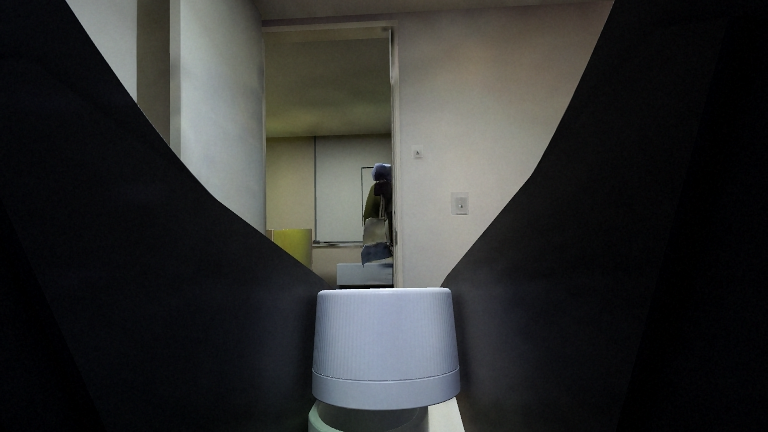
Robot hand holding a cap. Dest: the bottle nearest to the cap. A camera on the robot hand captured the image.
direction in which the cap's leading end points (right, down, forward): [0.02, 0.98, -0.21]
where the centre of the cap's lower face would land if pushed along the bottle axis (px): [386, 403]
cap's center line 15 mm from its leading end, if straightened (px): [384, 316]
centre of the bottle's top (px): [368, 404]
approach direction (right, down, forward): [0.02, 1.00, -0.03]
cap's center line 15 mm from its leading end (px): [384, 314]
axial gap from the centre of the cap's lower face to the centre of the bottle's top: 3.3 mm
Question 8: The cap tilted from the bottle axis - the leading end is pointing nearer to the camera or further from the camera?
nearer
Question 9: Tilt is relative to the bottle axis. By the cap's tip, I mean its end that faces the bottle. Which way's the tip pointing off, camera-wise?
Toward the camera.
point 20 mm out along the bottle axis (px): [366, 309]
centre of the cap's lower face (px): [386, 388]
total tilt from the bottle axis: 10.6°
